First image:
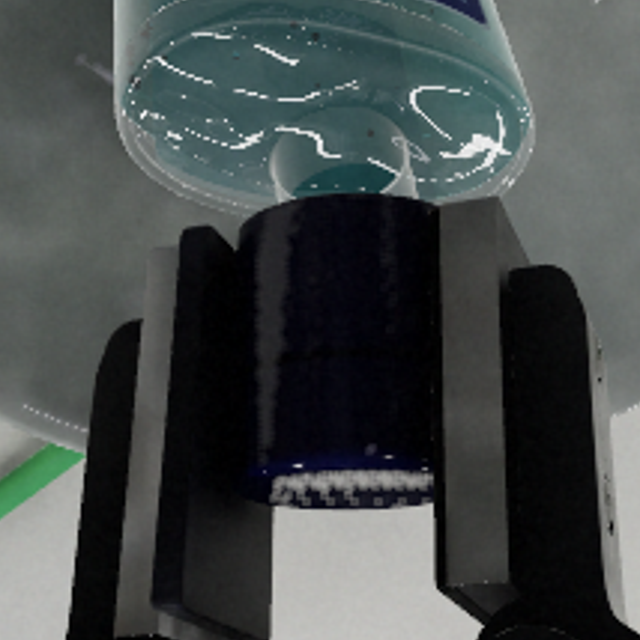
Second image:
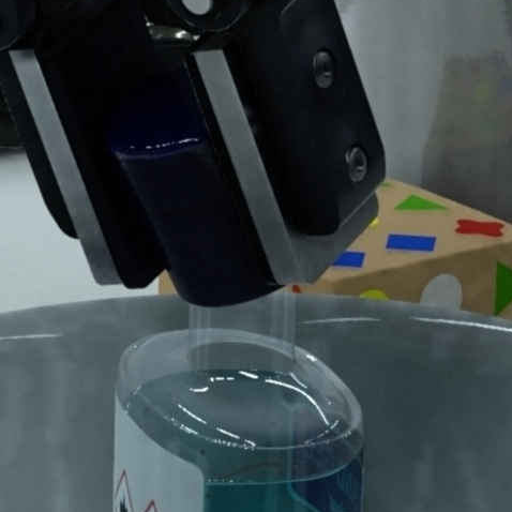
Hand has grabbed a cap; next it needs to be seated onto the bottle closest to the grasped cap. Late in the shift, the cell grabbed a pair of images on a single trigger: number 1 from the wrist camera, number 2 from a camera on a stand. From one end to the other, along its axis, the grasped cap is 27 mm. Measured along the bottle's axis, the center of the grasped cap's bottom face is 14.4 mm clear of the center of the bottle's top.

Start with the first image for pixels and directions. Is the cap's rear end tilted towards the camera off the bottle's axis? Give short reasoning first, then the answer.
If it were straight, the cap would be seen about 46° from end-on
It's seen about 70° from end-on
Its rear end leans 70 - 46 = 24° away from the camera, so its leading end points towards the camera
Answer: no
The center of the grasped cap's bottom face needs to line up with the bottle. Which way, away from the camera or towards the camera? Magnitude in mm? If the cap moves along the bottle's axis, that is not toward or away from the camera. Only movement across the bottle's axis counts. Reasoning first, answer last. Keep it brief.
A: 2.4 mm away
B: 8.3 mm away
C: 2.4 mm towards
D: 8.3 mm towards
The first image: leading end at (353, 234), bottle at (337, 159)
The second image: leading end at (254, 258), bottle at (239, 358)
Let g be the gap along the axis, d the offset away from the first image's camera, and s the offset to the right in the first image
s ≈ 0.2 mm
In the first image it looks 8.0 mm out along the axis: 0.68 g + 0.74 d = 8.0
In the second image it looks 14.1 mm out along the axis: 0.94 g - 0.25 d - 0.23 s = 14.1
Solving: g = 14.4 mm, d = -2.4 mm
Answer: A
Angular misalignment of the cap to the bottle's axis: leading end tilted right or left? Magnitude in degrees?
9° right
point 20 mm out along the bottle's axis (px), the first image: (362, 289)
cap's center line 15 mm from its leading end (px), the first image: (355, 374)
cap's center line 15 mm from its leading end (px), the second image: (215, 170)
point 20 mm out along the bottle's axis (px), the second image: (243, 223)
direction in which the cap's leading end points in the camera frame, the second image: [0.39, 0.80, 0.46]
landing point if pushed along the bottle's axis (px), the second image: (252, 354)
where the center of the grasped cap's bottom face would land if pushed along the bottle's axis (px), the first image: (336, 143)
